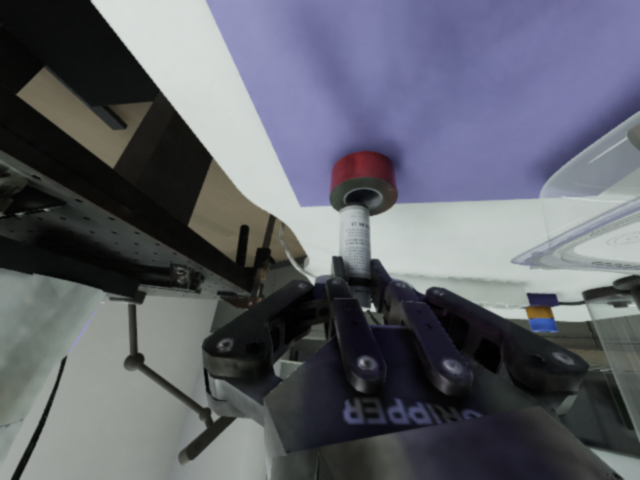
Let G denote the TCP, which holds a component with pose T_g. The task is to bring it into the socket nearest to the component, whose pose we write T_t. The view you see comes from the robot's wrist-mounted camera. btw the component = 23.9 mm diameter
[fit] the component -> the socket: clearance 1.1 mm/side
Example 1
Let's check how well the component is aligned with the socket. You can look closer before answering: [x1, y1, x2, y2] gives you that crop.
[270, 160, 440, 330]
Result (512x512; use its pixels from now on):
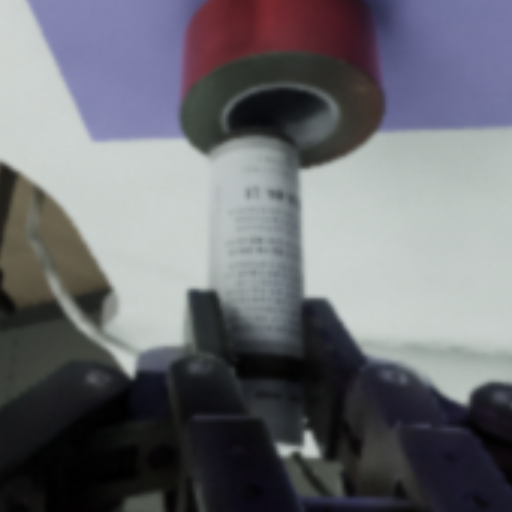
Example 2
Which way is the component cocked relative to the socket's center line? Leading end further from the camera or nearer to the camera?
nearer
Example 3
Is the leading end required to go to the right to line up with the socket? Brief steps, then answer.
Leading end at (253, 147), socket at (279, 120)
Gap along the axis ≈ 1.8 mm
Pushed straight in, it lands at (253, 141)
Its miss has a component of 26.2 px to the left
Scale that way ≈ 3.84 px/mm
Offset = 26.2 / 3.84 = 6.8 mm
Answer: yes
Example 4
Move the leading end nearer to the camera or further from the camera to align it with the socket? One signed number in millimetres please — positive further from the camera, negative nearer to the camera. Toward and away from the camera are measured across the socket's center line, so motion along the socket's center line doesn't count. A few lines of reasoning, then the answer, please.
Leading end at (253, 147), socket at (279, 120)
Gap along the axis ≈ 1.8 mm
Pushed straight in, it lands at (253, 141)
Its miss has a component of 20.3 px further from the camera
Scale that way ≈ 2.16 px/mm
Offset = 20.3 / 2.16 = 9.4 mm
Answer: -9.4
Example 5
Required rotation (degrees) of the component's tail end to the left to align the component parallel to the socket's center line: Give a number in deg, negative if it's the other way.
1
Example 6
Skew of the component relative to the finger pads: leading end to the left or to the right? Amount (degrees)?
0°
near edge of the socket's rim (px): (280, 87)
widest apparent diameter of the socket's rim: 107 px
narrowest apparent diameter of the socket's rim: 61 px
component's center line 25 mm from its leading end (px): (254, 232)
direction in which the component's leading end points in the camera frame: [0.05, -0.93, 0.37]
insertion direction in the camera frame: [0.08, -0.90, 0.42]
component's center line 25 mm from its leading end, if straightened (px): (252, 230)
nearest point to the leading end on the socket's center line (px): (279, 126)
